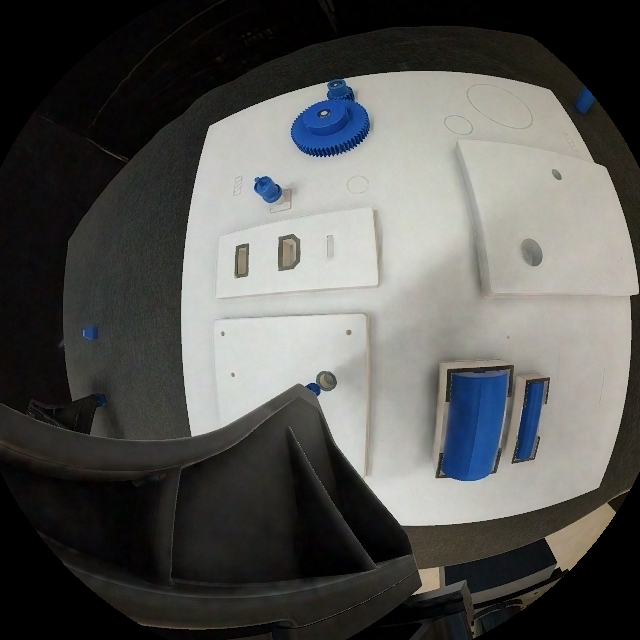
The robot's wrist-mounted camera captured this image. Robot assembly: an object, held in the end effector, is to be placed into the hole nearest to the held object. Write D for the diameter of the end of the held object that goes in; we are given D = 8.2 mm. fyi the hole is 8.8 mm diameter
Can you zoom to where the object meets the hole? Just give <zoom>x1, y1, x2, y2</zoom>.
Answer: <zoom>280, 340, 380, 440</zoom>
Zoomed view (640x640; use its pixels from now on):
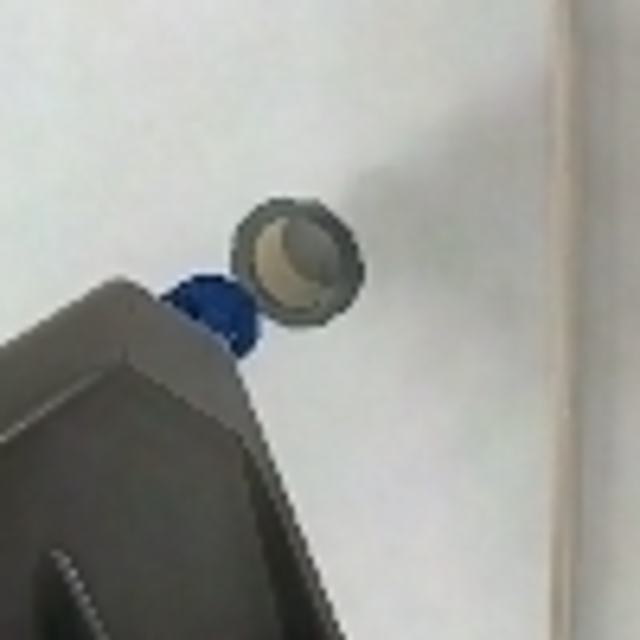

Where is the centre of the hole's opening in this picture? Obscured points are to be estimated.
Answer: (295, 264)

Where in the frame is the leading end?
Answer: (214, 319)

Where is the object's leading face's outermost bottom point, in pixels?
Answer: (215, 366)

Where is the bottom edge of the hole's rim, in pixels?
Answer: (295, 310)

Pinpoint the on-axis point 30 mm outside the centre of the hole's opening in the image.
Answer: (180, 350)

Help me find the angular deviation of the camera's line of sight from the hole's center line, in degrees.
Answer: 21

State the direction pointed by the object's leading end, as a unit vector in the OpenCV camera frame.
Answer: [0.32, 0.02, 0.95]

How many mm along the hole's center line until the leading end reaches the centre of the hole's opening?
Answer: 16.5 mm

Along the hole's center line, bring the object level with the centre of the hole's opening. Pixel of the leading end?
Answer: (274, 275)

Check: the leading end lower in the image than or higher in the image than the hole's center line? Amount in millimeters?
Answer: 1.2 mm lower

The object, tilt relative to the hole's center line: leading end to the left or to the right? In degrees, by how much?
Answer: Can't tell exactly from this view: somewhere between 29° left and 18° right. I'd look again from closer, or from another side.

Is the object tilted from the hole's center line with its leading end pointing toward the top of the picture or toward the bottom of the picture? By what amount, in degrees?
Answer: Unclear from this view: probably between 25° up and 22° down. A closer look or another angle would help.

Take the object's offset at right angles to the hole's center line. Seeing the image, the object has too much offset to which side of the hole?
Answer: The left

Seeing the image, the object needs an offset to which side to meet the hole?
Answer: The right

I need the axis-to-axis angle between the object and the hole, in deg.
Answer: 1
